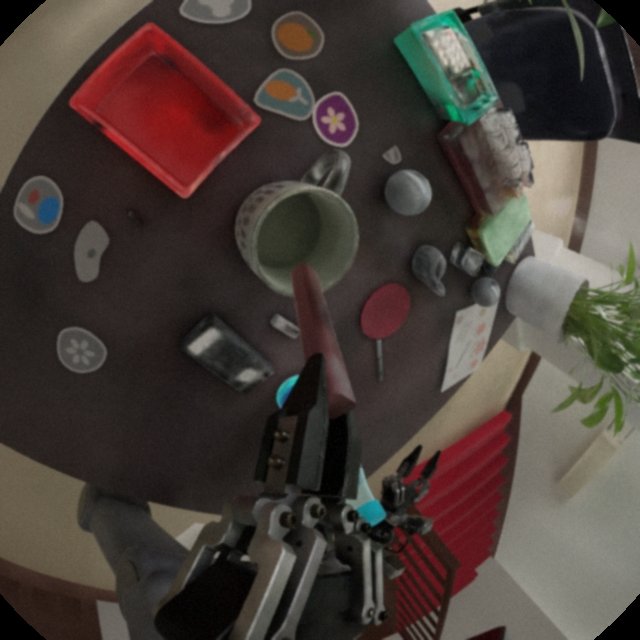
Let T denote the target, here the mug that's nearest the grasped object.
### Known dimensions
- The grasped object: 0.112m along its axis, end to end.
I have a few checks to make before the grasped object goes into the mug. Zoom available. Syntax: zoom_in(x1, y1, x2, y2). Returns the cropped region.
zoom_in(170, 120, 420, 370)
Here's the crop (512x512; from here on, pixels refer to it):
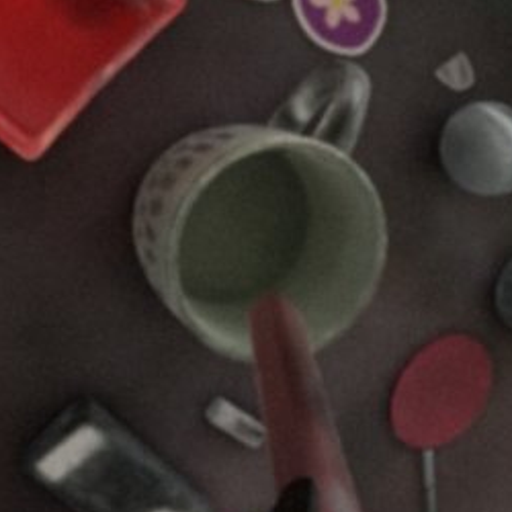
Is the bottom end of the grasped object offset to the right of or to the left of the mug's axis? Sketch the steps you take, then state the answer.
Leading end at [274, 316], mug at [284, 255]
Gap along the axis ≈ 33.9 mm
Pushed straight in, it lands at [243, 288]
Its miss has a component of 41.5 px to the left
Scale that way ≈ 2.39 px/mm
Offset = 41.5 / 2.39 = 17.4 mm
Answer: left
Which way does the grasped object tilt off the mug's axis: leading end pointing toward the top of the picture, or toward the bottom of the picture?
up
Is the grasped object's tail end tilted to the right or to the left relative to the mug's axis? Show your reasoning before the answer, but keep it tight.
Leading end at [274, 316]
50 mm back along its center line: [294, 403]
If it were straight, that would be at [338, 374]
The difference has a component of 41.6 px to the left
At about 3.34 px/mm, that's 41.6 / 3.34 = 12.5 mm
Its tail end leans asin(12.5 / 50) = 14° that way, so its leading end points to the right
Answer: left
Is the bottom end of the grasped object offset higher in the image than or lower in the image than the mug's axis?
lower
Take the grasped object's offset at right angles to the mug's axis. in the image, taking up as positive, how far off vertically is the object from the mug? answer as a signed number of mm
-11.8 mm
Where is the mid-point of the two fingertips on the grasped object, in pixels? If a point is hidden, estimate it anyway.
[324, 494]
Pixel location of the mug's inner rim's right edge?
[380, 245]
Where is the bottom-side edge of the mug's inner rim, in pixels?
[285, 354]
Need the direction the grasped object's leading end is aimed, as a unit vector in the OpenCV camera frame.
[-0.16, -0.61, 0.77]
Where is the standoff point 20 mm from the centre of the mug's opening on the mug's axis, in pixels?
[304, 267]
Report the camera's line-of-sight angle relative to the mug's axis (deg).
26°
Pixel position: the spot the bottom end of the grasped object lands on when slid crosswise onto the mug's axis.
[320, 277]
